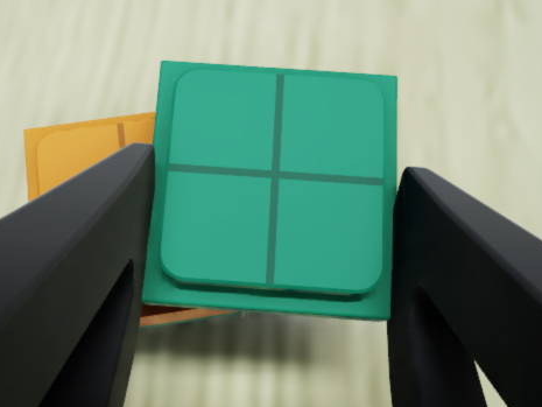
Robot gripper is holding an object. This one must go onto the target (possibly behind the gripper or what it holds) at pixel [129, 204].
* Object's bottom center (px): (267, 197)
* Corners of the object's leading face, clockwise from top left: (166, 84), (381, 98), (379, 321), (144, 304)
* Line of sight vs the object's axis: 11.7°
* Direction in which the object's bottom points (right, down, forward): [0.00, 0.26, 0.96]
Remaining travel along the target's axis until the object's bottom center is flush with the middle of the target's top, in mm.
Unclear when looking along the axis: roughly 0 to 11 mm. A look from the side would help.
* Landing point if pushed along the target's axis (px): (265, 205)
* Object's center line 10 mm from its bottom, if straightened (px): (274, 178)
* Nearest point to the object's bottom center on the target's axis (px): (124, 196)
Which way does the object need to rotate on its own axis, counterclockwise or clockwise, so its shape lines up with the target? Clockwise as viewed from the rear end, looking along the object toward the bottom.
Counterclockwise
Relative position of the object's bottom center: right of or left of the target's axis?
Right
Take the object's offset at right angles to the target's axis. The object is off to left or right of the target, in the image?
Right
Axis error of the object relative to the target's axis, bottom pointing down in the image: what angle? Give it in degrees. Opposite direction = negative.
-2.6
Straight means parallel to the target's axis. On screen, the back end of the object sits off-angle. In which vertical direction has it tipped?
Down
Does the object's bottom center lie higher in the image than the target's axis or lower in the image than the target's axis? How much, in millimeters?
Lower, 0.1 mm
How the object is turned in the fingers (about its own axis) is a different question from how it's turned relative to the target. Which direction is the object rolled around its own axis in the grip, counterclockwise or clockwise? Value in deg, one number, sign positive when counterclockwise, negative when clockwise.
1.2
